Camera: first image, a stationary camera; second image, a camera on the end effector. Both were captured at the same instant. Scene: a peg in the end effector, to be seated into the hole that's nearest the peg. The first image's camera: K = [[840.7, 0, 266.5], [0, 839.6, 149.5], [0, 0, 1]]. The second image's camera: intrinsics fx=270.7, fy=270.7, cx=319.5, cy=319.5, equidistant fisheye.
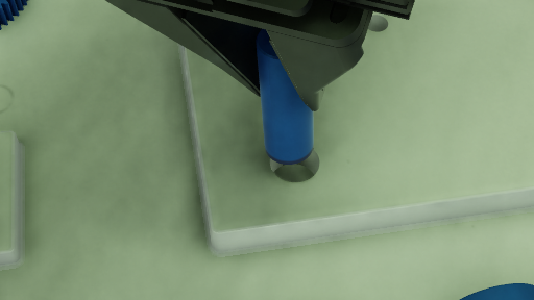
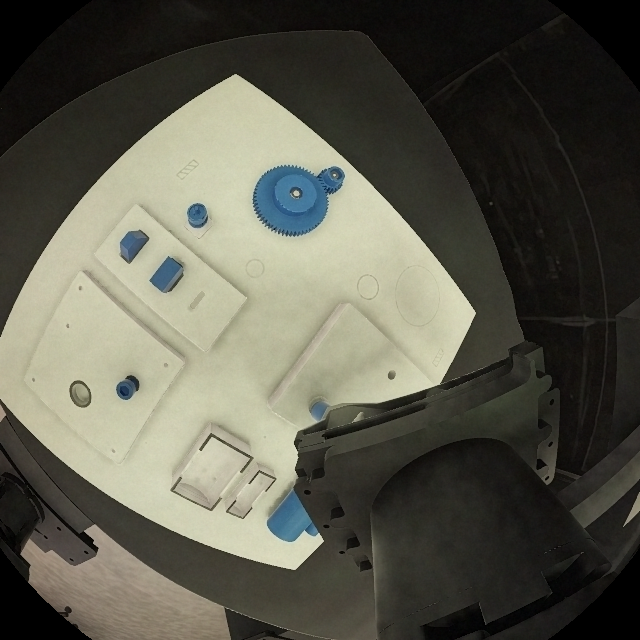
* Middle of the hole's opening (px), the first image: (294, 161)
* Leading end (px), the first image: (289, 146)
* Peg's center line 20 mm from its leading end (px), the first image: (286, 106)
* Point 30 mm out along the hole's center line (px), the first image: (298, 107)
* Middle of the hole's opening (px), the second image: (318, 406)
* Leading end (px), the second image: (320, 410)
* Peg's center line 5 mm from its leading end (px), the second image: (323, 412)
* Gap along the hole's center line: 11.5 mm
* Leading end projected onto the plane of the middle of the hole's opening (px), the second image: (315, 406)
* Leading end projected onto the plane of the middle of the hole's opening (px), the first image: (288, 165)
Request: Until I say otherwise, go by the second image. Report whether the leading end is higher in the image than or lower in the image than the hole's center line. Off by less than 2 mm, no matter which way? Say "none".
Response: none
